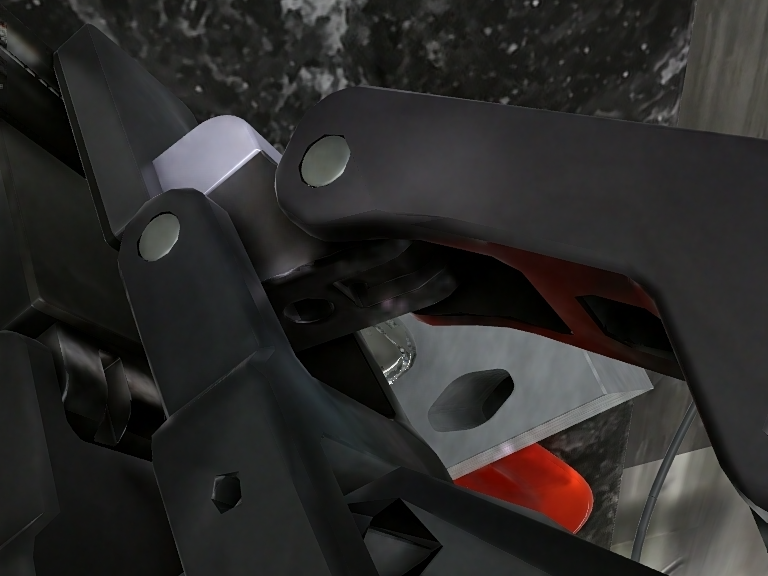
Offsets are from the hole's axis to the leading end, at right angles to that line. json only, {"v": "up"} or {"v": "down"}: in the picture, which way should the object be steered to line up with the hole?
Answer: {"v": "down"}
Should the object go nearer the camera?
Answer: Yes
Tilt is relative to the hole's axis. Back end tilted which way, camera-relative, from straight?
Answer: Away from the camera.
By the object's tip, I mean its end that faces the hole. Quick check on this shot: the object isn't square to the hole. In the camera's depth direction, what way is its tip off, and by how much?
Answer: Toward the camera, 3°
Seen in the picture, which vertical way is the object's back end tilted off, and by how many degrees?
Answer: Up, 24°
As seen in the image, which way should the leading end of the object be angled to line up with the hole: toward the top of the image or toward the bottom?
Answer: top
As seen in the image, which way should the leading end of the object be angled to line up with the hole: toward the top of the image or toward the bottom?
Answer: top
